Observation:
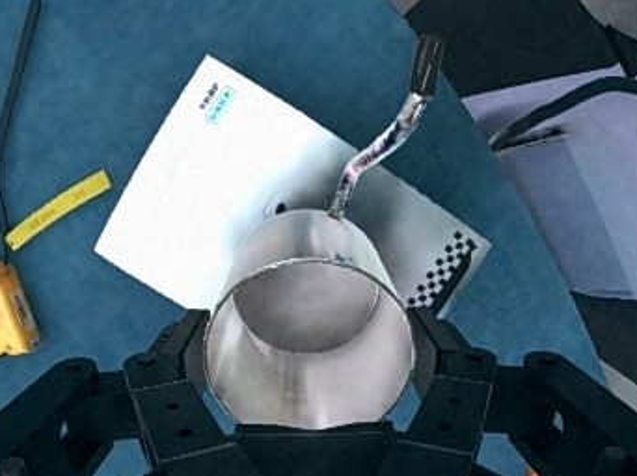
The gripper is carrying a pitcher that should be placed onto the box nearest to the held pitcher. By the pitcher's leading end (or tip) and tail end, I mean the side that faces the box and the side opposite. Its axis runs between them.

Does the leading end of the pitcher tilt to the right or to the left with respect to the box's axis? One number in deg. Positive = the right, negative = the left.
3.8
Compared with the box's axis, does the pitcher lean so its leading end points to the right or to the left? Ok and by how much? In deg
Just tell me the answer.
right, 3.8 deg
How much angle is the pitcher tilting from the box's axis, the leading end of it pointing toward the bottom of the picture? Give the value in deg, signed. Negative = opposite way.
0.8
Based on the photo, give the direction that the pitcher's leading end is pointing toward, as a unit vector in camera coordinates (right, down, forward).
[-0.01, -0.15, 0.99]
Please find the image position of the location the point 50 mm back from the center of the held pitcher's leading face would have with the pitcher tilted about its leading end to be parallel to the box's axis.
[317, 326]
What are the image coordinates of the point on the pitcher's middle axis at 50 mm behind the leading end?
[308, 325]
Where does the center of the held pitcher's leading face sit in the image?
[306, 284]
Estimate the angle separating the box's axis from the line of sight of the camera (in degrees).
13.6 deg
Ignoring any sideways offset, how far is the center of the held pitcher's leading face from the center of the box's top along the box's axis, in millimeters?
Can't tell exactly from nearly end-on: about 23 to 47 mm. A look from the side would settle it.
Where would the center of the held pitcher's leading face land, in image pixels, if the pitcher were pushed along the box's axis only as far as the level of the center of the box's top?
[302, 269]
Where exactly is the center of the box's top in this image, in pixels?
[298, 249]
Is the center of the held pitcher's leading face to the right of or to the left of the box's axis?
right
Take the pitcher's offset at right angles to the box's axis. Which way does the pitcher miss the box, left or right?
right
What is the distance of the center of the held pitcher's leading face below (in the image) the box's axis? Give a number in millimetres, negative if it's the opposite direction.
11
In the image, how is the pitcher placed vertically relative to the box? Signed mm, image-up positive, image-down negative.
-11 mm
